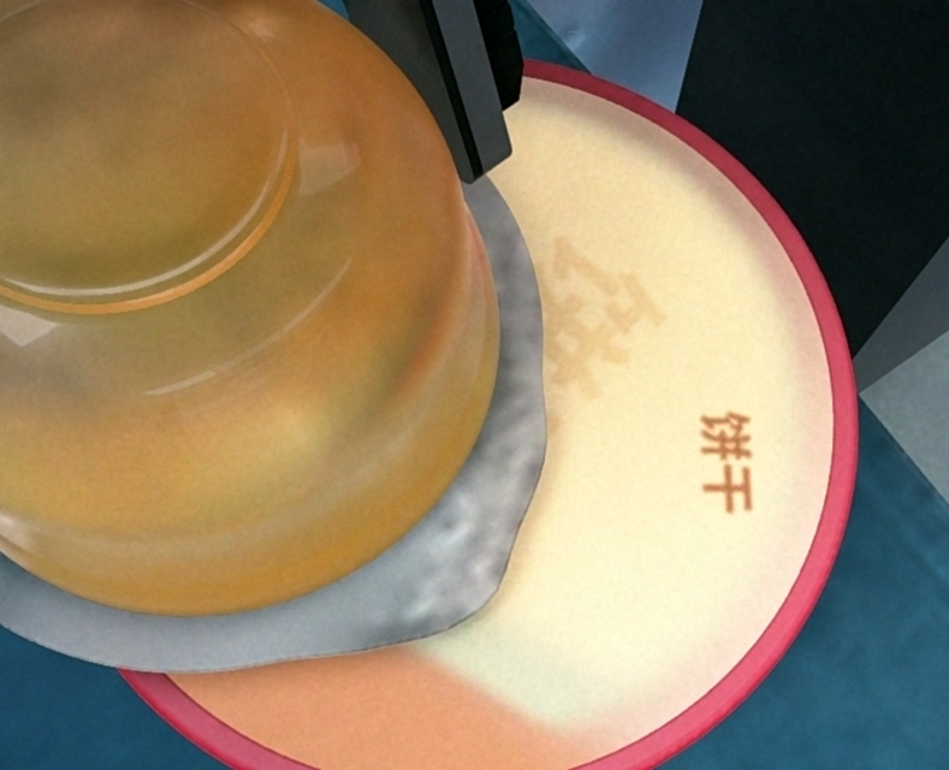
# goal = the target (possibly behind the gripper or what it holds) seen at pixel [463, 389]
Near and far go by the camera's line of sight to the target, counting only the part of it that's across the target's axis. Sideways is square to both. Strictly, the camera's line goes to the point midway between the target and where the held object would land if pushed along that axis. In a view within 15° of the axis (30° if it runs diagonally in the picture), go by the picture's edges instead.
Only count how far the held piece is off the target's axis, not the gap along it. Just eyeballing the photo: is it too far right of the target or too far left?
It's too far left.
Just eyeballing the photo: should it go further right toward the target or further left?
It should go further right.
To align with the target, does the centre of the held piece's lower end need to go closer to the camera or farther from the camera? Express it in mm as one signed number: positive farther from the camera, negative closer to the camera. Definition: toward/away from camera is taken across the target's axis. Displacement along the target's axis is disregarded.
-12
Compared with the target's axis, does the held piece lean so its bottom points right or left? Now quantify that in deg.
1° left
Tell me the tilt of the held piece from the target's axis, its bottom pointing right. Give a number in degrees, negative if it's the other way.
-1
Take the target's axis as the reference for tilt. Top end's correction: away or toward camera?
away
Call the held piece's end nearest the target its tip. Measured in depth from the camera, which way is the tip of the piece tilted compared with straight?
Away from the camera
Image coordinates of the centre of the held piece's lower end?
(242, 359)
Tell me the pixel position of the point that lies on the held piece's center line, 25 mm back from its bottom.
(204, 289)
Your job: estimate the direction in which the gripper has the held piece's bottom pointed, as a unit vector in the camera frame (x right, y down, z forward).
[-0.12, 0.31, 0.94]
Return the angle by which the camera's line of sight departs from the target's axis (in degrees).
20
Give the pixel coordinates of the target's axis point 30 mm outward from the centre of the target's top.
(455, 305)
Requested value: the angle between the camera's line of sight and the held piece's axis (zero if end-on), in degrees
22
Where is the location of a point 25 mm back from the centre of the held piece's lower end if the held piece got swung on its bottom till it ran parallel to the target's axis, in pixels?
(199, 282)
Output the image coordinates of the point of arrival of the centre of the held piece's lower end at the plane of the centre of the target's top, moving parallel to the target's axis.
(251, 373)
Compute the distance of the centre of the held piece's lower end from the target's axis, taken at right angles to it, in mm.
31
